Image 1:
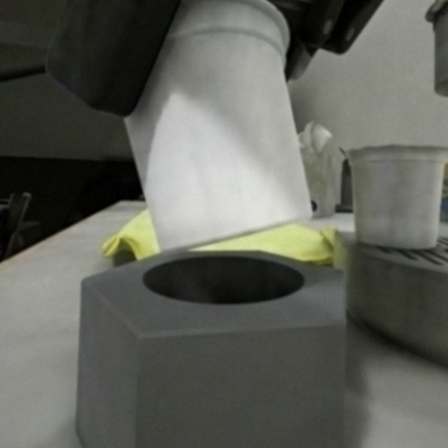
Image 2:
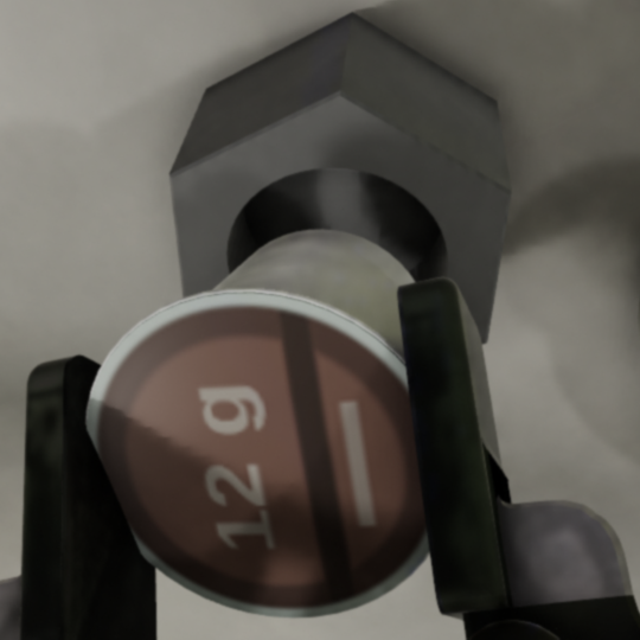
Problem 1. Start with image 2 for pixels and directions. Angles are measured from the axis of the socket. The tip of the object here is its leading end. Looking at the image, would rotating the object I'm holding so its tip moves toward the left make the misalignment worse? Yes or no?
No
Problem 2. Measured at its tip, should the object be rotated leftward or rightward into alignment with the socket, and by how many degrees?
Leftward, 8°
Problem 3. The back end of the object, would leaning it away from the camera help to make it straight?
Yes
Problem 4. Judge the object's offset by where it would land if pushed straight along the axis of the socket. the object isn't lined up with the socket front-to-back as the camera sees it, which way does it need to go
forward, toward the camera
